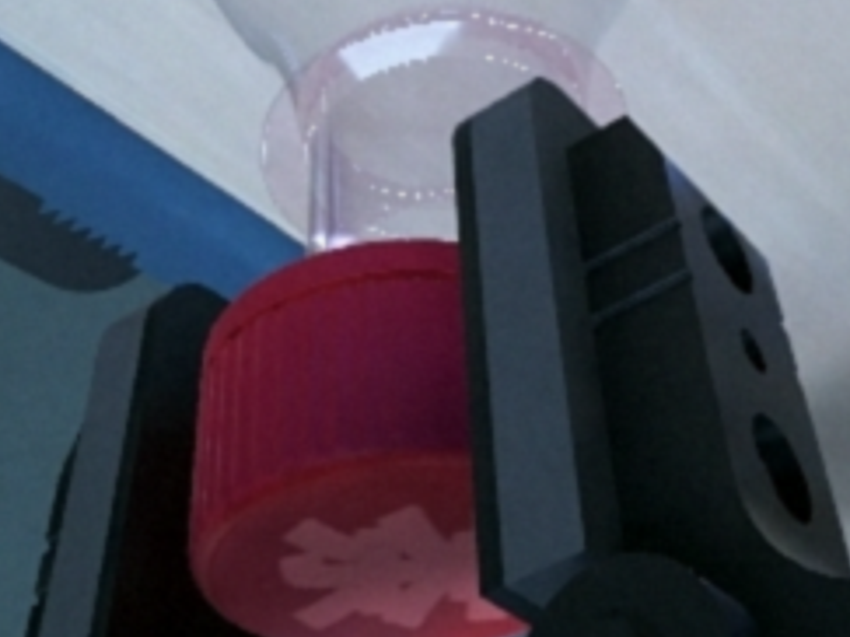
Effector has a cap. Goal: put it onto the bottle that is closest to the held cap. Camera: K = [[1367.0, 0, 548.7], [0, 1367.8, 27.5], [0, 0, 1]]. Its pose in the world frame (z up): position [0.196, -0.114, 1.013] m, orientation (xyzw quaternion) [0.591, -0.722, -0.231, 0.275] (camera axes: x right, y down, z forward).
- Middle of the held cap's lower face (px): (404, 362)
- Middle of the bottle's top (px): (461, 290)
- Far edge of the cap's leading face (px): (415, 466)
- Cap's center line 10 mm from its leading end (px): (407, 484)
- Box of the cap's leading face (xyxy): [203, 236, 598, 467]
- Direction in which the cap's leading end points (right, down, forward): [-0.10, -0.67, 0.74]

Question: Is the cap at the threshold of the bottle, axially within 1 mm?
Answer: No
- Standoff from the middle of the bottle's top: 8.4 mm
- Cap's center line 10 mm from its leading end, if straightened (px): (410, 483)
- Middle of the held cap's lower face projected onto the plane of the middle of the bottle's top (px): (399, 273)

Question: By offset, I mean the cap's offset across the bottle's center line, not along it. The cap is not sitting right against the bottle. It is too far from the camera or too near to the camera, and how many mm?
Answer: Too near to the camera, by 2.9 mm.

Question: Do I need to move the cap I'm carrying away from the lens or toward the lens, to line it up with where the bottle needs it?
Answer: I need to move it away from the lens.

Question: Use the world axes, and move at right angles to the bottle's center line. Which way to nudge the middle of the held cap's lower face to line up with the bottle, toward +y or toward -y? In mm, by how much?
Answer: 4.3 mm -y

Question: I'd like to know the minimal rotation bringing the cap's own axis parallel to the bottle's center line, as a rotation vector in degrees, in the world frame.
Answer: [2, 0, 0]

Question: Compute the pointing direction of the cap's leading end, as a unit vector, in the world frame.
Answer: [0.00, -0.03, -1.00]
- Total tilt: 2 degrees
